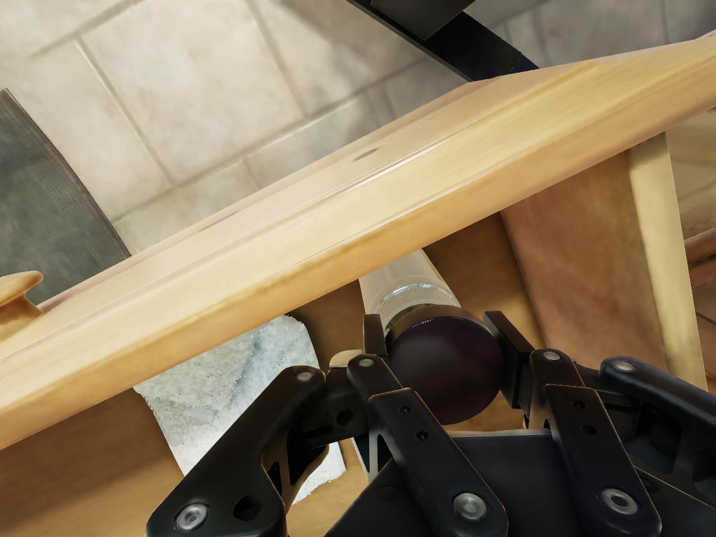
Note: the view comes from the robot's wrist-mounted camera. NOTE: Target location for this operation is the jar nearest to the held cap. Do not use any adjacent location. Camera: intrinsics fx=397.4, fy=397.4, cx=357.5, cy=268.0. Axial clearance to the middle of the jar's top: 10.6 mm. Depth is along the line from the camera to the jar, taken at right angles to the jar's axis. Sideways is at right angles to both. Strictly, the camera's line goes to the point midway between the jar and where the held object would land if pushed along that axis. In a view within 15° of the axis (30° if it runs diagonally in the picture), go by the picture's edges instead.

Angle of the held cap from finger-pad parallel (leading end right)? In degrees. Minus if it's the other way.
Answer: 0
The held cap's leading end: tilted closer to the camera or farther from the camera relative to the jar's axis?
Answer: farther
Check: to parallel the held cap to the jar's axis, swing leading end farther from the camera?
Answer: no
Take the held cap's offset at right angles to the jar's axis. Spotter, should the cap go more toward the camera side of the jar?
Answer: Yes
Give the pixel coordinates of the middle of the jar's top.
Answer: (422,341)
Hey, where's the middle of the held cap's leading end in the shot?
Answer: (437,357)
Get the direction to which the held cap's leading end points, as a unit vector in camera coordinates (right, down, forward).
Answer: [-0.01, -0.28, 0.96]
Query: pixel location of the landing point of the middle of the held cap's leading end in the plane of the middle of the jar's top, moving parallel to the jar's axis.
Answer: (430,342)
